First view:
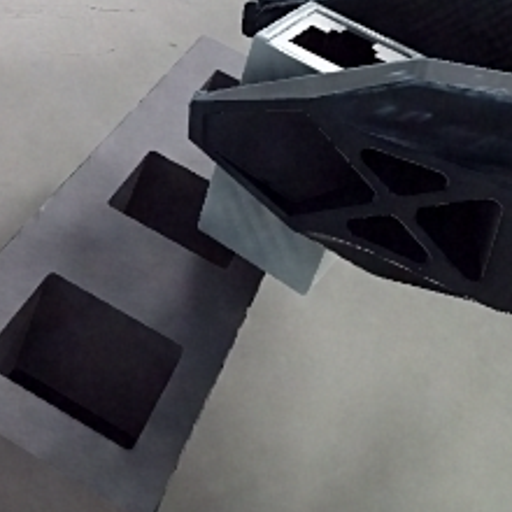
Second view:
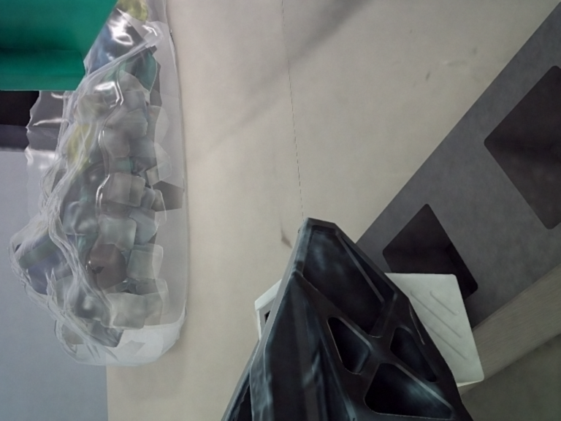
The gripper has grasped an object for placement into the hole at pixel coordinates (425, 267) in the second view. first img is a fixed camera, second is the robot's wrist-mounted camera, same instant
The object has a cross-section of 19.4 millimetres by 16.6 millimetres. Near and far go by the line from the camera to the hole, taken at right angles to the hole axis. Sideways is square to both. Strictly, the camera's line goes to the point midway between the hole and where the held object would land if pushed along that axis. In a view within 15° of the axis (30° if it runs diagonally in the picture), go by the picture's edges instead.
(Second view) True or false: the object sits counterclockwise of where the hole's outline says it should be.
False.
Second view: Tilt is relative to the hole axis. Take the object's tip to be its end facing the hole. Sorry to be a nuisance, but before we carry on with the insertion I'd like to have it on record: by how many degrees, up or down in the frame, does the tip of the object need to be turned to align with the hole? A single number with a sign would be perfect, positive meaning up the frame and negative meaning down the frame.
+4.8°
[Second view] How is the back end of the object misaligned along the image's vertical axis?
Tilted up
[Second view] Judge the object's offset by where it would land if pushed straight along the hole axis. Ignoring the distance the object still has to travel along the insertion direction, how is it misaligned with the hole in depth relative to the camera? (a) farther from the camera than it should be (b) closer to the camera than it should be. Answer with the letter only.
b
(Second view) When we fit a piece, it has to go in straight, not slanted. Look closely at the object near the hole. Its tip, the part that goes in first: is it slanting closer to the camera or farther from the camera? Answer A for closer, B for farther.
A
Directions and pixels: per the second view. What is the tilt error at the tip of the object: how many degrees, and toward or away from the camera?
5.7° toward the camera
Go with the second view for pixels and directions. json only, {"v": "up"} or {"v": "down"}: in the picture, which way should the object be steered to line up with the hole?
{"v": "up"}
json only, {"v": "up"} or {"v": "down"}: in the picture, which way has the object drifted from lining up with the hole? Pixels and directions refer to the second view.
{"v": "down"}
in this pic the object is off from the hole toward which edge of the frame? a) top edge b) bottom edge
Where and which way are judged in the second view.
b
